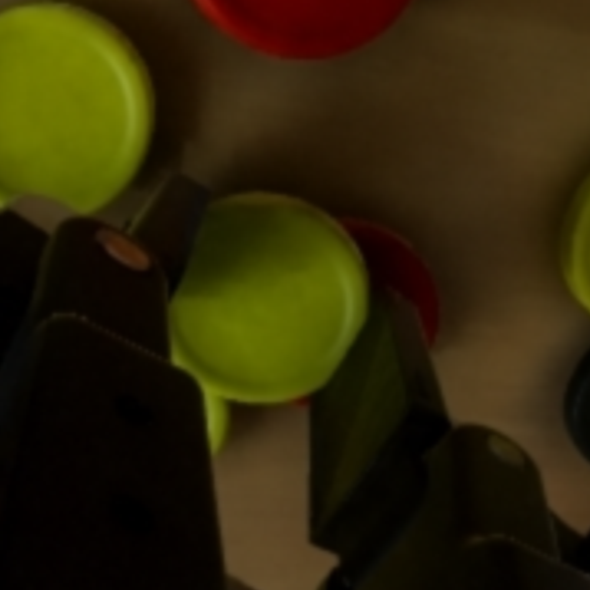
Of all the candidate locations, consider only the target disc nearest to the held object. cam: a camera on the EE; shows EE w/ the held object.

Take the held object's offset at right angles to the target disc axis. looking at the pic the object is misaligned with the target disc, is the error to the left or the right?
to the left
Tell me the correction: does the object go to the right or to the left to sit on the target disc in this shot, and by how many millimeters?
To the right, 10.2 millimeters
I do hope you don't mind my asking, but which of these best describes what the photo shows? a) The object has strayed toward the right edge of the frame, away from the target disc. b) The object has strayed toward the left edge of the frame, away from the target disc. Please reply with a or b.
b
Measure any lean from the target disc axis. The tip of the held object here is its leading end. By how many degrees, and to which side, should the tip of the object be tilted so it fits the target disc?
6° to the left
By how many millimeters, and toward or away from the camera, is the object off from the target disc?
10.2 mm toward the camera.
